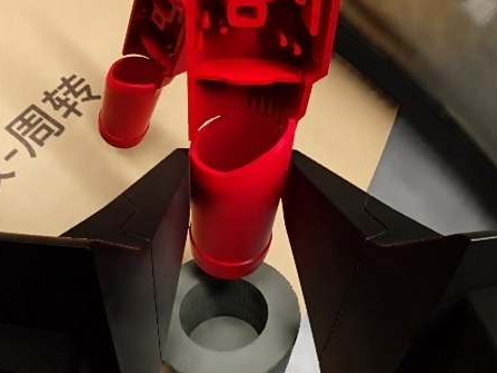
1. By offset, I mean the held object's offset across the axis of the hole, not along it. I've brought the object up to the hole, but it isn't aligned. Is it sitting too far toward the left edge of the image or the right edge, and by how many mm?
The right edge, 1.9 mm
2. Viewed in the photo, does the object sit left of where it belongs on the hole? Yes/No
No
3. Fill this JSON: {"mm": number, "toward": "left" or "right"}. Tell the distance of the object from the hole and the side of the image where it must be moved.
{"mm": 1.9, "toward": "left"}
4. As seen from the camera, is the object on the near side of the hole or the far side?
far
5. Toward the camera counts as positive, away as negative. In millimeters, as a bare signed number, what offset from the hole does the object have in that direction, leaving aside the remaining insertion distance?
-19.3
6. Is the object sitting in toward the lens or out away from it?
out
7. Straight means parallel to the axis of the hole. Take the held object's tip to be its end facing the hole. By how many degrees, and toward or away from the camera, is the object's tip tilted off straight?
6 degrees, away from the camera.
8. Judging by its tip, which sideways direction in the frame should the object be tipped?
Right
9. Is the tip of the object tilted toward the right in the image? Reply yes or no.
no
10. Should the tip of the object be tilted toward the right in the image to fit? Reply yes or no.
yes
